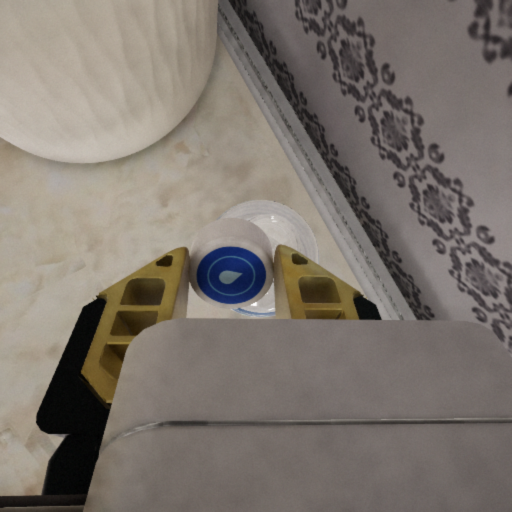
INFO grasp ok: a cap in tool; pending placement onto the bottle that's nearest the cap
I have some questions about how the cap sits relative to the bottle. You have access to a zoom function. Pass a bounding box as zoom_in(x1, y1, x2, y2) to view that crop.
zoom_in(130, 160, 370, 400)
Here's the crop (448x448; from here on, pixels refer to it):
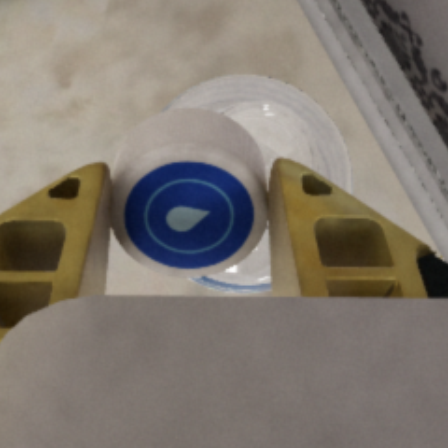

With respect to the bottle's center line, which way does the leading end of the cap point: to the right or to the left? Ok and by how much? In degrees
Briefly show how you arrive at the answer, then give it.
Leading end at (189, 175)
10 mm back along its center line: (189, 202)
If it were straight, that would be at (189, 169)
The difference has a component of 0.0 px to the left
At about 5.22 px/mm, that's 0.0 / 5.22 = 0.0 mm
Its tail end leans asin(0.0 / 10) = 0° that way
Answer: 0°

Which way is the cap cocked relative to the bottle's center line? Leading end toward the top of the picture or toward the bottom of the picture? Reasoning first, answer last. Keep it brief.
Leading end at (189, 175)
10 mm back along its center line: (189, 202)
If it were straight, that would be at (189, 169)
The difference has a component of 31.3 px toward the bottom of the picture
At about 5.19 px/mm, that's 31.3 / 5.19 = 6.0 mm
Its tail end leans asin(6.0 / 10) = 37° that way, so its leading end points toward the top of the picture
Answer: Up

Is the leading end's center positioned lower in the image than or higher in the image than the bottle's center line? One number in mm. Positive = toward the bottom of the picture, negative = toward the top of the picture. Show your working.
Leading end at (189, 175), bottle at (260, 158)
Gap along the axis ≈ 11.7 mm
Pushed straight on, it lands at (189, 181)
Its miss has a component of 23.2 px toward the bottom of the picture
Scale that way ≈ 4.51 px/mm
Offset = 23.2 / 4.51 = 5.1 mm
Answer: 5.1
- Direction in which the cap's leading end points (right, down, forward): [-0.05, -0.52, 0.86]
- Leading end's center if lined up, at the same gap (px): (265, 151)
